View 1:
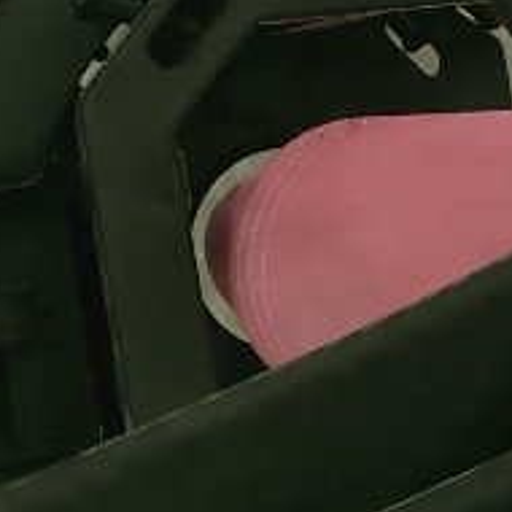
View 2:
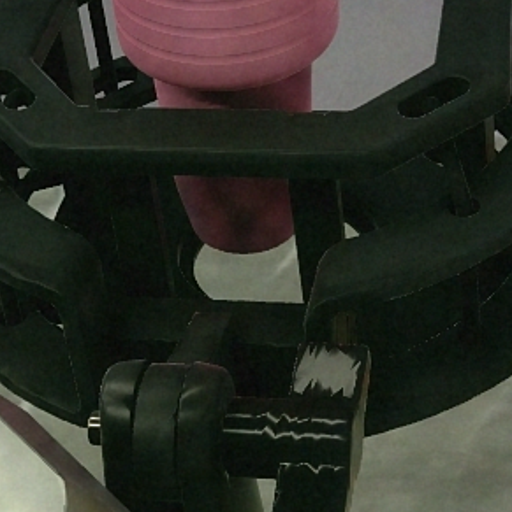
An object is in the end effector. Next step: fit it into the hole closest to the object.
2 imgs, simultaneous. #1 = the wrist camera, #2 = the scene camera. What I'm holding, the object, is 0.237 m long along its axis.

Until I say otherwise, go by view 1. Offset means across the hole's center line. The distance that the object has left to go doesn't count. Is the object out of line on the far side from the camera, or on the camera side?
On the camera side, 7.3 mm.
